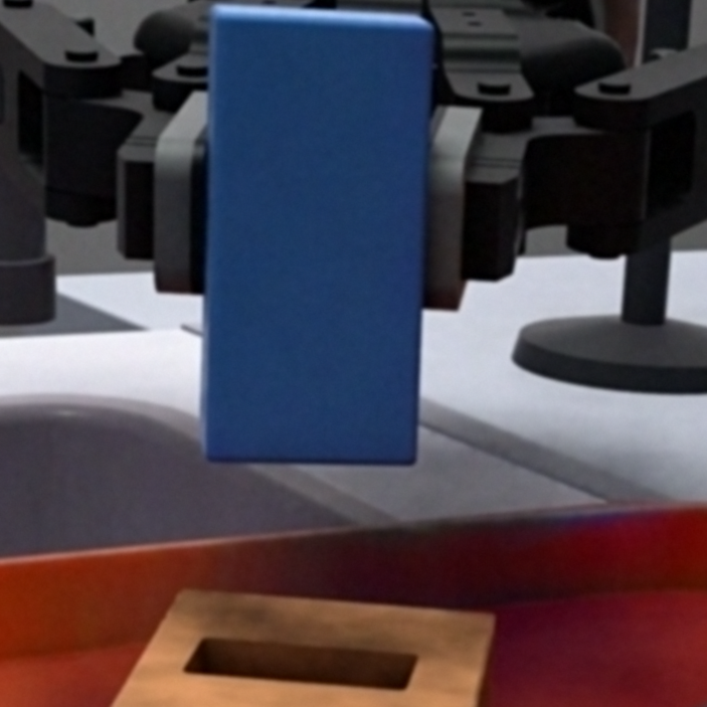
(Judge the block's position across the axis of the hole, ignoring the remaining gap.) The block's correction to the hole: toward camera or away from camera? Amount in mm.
Toward camera, 6 mm.
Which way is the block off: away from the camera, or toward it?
away
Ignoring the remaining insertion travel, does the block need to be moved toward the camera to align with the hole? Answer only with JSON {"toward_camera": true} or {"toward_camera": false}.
{"toward_camera": true}
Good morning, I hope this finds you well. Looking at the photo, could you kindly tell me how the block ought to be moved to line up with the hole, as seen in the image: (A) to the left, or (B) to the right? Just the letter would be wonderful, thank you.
B
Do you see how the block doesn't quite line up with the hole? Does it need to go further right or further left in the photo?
It needs to go further right.
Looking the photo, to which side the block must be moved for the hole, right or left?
Right
